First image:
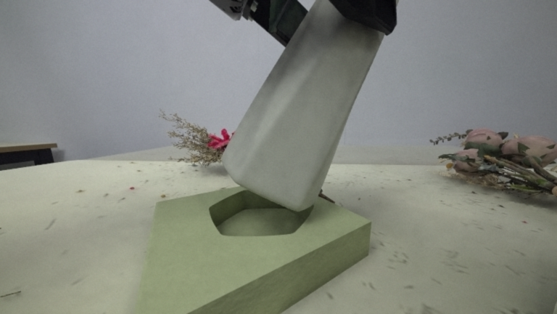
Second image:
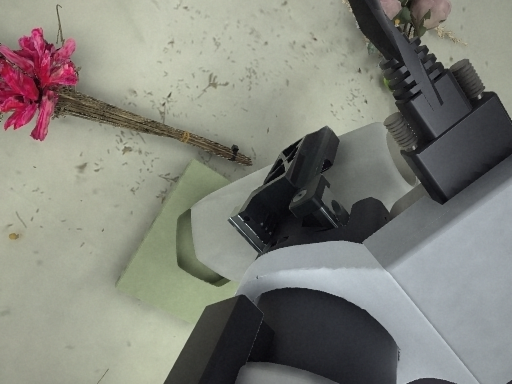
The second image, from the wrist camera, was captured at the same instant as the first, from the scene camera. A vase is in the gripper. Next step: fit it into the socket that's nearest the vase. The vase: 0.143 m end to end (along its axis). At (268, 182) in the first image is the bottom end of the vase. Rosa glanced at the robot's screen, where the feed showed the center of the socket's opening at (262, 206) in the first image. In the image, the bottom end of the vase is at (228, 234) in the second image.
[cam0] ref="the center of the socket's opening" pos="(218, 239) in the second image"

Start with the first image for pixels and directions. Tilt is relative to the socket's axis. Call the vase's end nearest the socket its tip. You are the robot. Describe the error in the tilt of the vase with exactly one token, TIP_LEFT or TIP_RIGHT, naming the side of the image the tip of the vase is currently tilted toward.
TIP_LEFT
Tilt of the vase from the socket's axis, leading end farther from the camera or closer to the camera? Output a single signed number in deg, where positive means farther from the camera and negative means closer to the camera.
-0.9
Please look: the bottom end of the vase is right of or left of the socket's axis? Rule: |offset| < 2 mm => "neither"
Right
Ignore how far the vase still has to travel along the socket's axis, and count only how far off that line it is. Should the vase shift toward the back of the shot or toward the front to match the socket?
Toward the front
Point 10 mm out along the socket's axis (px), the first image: (261, 193)
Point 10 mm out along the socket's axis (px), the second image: (222, 240)
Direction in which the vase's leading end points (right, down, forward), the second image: [-0.67, 0.35, 0.65]
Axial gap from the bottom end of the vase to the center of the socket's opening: 17.4 mm
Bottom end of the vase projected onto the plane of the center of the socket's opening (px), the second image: (221, 234)
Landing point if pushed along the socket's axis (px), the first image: (268, 204)
